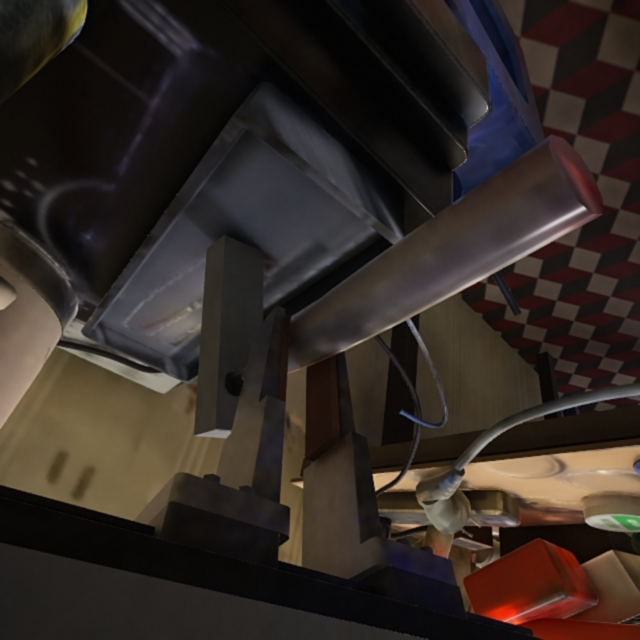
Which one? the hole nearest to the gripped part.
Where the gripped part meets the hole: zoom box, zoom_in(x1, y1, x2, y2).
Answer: zoom_in(180, 330, 280, 430)
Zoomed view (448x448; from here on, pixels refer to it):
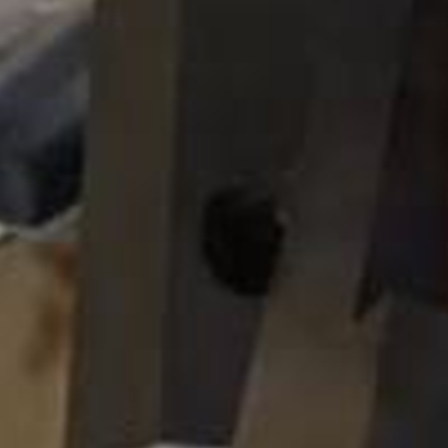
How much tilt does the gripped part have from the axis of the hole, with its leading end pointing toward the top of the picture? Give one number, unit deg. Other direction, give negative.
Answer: -5
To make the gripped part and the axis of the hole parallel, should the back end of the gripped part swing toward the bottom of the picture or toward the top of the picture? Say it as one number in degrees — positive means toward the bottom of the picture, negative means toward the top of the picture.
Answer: +5
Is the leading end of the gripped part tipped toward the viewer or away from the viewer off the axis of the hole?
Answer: Away
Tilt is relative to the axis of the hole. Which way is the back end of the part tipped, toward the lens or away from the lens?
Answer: Toward the lens
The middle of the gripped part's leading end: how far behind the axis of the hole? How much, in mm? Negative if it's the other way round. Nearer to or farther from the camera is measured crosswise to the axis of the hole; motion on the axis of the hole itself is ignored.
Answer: +3.1
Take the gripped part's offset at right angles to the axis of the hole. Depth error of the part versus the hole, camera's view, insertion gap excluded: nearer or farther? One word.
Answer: farther
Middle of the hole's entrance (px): (250, 237)
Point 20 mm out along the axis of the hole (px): (368, 191)
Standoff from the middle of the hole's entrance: 6.9 mm
